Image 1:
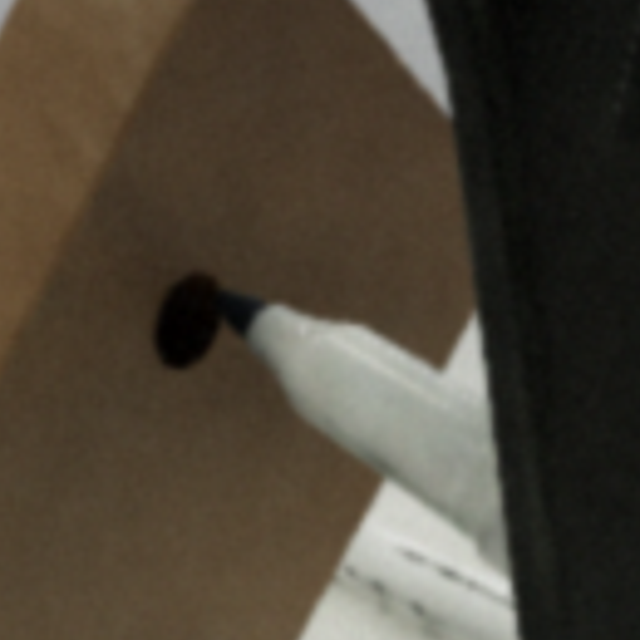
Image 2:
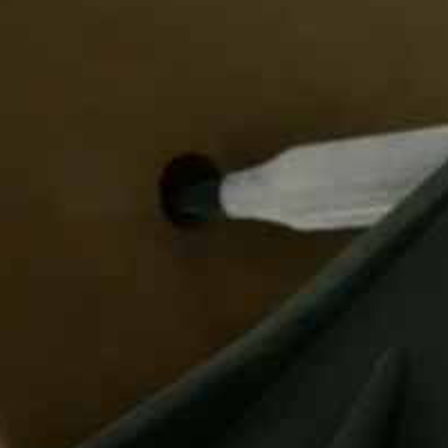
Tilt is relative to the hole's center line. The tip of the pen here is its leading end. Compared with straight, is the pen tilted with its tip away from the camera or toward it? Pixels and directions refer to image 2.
It's tilted with its tip toward the camera.
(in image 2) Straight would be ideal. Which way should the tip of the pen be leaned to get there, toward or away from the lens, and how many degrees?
Away from the lens, 15°
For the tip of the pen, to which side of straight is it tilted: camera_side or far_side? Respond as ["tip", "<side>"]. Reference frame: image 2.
["tip", "camera_side"]
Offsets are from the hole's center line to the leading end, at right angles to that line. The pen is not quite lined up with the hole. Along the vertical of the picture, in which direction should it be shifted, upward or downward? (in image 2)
Upward
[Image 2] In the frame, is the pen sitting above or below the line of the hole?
Below
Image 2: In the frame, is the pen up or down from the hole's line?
It's down from the line in the frame.
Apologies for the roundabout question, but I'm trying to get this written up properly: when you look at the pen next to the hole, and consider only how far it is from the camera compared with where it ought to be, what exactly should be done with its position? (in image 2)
Move it farther from the camera
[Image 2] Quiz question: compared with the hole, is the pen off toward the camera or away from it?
Toward it
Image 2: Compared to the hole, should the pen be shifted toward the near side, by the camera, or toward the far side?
Toward the far side, 2.7 mm.
